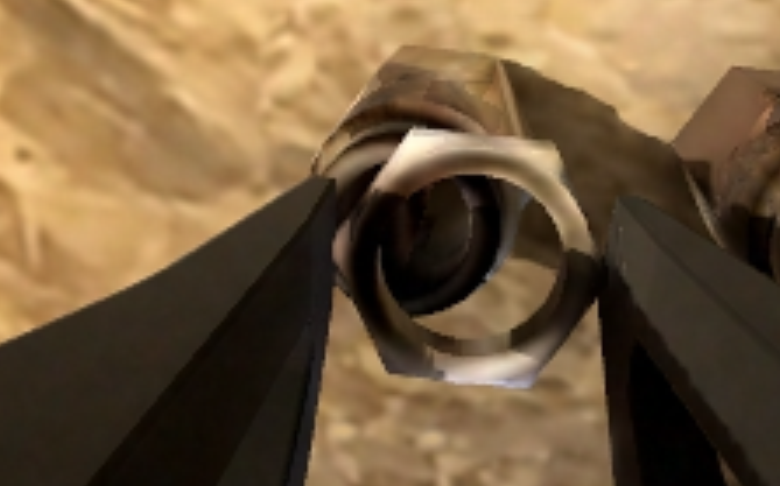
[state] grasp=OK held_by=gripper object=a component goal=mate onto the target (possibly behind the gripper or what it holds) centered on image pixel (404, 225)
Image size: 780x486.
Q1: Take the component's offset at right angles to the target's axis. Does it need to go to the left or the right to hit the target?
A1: left
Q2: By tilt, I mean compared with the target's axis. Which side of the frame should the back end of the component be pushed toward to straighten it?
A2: Left
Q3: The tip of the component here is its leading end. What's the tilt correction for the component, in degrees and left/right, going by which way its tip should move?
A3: 4.7° right
